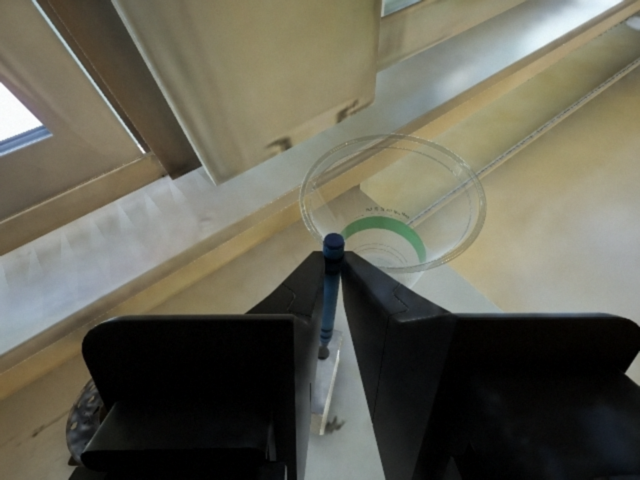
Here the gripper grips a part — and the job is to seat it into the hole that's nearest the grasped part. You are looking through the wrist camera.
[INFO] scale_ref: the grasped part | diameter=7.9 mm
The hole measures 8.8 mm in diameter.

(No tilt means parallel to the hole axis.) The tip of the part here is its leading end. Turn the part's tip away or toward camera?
toward
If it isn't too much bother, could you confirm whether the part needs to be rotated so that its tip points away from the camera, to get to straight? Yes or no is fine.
No
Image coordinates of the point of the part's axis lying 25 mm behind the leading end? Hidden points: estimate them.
(326,323)
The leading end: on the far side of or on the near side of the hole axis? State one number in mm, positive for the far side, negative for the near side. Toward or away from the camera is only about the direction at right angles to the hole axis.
1
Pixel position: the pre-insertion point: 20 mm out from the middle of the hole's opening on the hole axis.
(324,334)
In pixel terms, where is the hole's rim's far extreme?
(323,345)
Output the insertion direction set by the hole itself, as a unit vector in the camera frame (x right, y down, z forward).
[-0.06, 0.76, 0.65]
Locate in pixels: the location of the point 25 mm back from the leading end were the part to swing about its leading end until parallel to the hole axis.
(327,320)
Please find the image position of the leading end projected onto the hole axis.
(323,346)
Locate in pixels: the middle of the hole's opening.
(322,352)
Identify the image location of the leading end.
(324,345)
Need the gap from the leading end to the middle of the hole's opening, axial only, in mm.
7
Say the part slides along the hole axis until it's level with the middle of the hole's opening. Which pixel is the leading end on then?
(323,351)
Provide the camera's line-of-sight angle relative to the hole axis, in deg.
28
